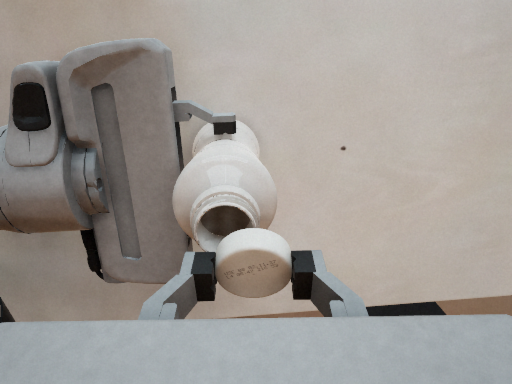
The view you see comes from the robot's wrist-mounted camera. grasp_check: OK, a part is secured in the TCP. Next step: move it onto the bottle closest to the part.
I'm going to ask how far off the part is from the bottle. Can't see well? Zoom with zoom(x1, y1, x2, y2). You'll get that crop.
zoom(150, 160, 340, 350)
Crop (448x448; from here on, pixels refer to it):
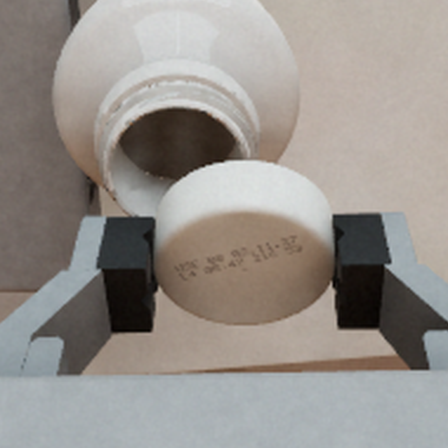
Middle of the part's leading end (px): (244, 225)
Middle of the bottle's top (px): (177, 169)
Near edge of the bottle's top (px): (171, 101)
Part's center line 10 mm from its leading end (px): (244, 260)
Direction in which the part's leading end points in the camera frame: [-0.01, -0.59, 0.81]
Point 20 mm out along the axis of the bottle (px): (176, 216)
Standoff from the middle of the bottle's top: 9.9 mm
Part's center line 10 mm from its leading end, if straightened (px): (247, 250)
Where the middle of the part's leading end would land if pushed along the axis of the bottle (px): (241, 202)
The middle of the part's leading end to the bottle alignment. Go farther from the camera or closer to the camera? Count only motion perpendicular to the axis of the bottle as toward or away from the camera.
Closer
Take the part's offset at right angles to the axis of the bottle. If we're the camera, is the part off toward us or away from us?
away from us
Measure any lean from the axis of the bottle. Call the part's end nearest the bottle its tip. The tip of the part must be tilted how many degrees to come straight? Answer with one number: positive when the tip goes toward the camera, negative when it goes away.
-15°
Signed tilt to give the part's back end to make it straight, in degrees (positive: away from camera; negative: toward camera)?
-15°
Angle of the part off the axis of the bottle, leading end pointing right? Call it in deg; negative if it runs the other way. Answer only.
+5
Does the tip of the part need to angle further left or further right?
Further left
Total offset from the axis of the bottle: 16.9 mm
